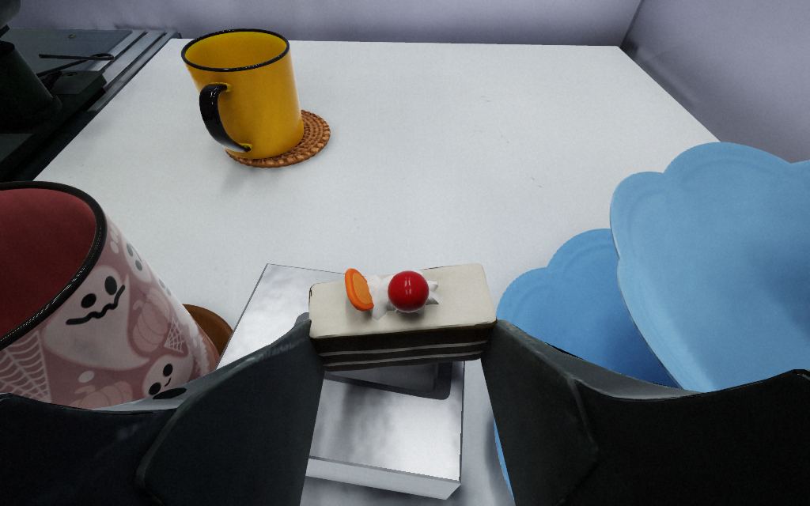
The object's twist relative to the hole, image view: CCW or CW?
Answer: CCW

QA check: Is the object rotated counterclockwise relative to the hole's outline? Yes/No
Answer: Yes

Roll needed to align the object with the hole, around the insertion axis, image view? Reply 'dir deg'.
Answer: cw 14

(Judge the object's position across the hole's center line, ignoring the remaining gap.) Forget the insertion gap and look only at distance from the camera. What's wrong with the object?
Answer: Too close to the camera.

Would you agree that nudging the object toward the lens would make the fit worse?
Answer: Yes

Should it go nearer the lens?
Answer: No

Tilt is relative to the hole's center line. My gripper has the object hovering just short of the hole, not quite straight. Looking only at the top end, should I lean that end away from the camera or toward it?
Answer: Away from the camera.

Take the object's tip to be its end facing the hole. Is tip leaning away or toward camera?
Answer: away

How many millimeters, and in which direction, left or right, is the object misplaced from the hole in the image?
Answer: 14 mm, right

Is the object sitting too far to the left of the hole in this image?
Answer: No
